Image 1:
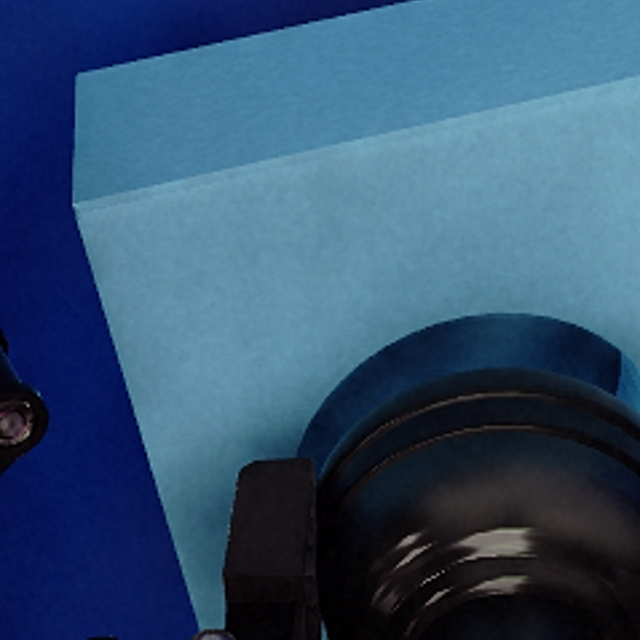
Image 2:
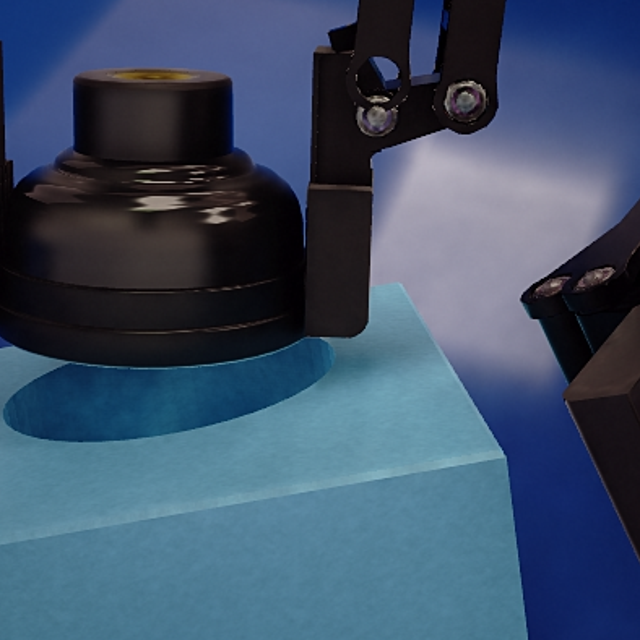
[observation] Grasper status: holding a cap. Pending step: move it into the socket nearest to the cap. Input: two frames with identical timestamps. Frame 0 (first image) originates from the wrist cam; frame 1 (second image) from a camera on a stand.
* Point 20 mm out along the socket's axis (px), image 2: (141, 229)
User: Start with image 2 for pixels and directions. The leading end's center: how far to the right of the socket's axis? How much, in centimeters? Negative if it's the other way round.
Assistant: -0.03
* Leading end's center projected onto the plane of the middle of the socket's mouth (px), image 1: (484, 479)
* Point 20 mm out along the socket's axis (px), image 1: (522, 596)
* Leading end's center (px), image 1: (499, 522)
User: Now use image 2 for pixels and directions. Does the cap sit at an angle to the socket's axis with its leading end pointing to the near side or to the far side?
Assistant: Far side
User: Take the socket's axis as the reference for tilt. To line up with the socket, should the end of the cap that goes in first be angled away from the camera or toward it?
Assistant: toward
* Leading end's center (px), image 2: (156, 321)
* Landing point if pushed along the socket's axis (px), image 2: (167, 379)
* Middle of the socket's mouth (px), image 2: (170, 379)
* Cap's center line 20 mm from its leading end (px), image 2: (154, 167)
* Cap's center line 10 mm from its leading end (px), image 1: (504, 585)
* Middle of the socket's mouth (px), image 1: (482, 478)
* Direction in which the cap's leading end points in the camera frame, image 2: [-0.03, 0.95, 0.30]
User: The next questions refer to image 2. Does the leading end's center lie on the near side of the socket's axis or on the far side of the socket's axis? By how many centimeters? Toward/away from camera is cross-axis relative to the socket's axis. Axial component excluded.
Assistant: 0.02 cm to the far side
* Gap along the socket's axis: 0.78 cm
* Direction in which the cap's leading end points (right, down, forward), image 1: [-0.02, -0.45, 0.89]
